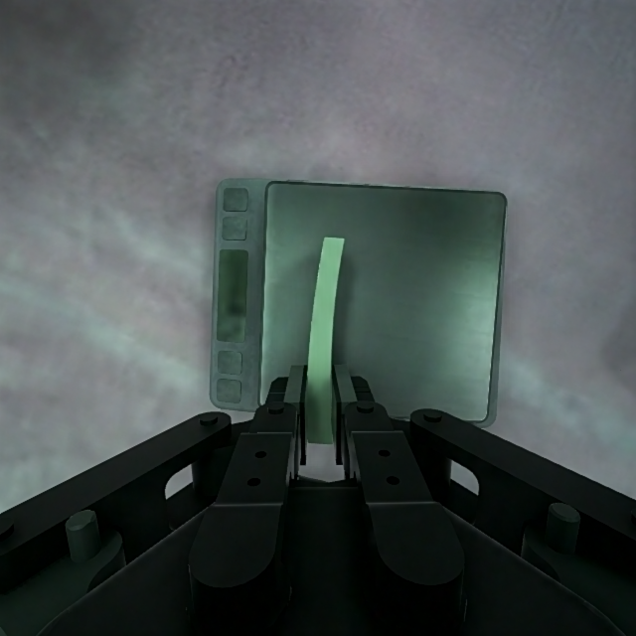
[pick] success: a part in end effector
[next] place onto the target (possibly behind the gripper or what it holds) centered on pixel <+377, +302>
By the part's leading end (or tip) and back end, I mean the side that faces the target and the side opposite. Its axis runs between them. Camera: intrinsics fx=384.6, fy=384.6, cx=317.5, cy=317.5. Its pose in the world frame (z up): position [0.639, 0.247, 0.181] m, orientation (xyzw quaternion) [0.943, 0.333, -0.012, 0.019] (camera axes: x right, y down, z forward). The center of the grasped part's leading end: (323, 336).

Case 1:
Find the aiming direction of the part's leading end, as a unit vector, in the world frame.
[-0.08, 0.02, -1.00]
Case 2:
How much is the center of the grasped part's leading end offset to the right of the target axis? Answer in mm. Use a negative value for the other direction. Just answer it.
-23.1
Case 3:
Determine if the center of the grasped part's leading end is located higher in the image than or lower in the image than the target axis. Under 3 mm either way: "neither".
lower
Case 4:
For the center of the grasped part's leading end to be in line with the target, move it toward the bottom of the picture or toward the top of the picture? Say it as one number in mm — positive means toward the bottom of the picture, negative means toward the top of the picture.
-13.7
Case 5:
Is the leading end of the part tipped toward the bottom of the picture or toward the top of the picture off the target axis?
up
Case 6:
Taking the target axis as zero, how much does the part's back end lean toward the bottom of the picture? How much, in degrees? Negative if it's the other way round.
4
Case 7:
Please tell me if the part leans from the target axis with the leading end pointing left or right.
left
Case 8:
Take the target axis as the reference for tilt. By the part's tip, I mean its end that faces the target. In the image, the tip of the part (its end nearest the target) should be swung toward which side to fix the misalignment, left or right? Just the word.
right
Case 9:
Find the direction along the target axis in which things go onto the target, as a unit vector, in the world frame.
[0.00, 0.00, -1.00]
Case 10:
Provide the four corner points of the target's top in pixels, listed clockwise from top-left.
(264, 178), (509, 190), (491, 427), (251, 410)
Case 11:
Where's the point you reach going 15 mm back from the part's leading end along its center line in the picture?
(323, 341)
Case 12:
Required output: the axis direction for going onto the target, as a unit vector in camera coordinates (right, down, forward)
[0.04, -0.03, 1.00]
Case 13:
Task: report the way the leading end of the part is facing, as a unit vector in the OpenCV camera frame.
[-0.01, -0.09, 1.00]
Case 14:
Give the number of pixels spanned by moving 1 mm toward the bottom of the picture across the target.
2.4
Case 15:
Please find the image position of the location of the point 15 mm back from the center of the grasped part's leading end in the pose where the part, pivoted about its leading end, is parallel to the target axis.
(322, 339)
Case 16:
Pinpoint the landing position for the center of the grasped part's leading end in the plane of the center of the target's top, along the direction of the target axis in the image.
(323, 335)
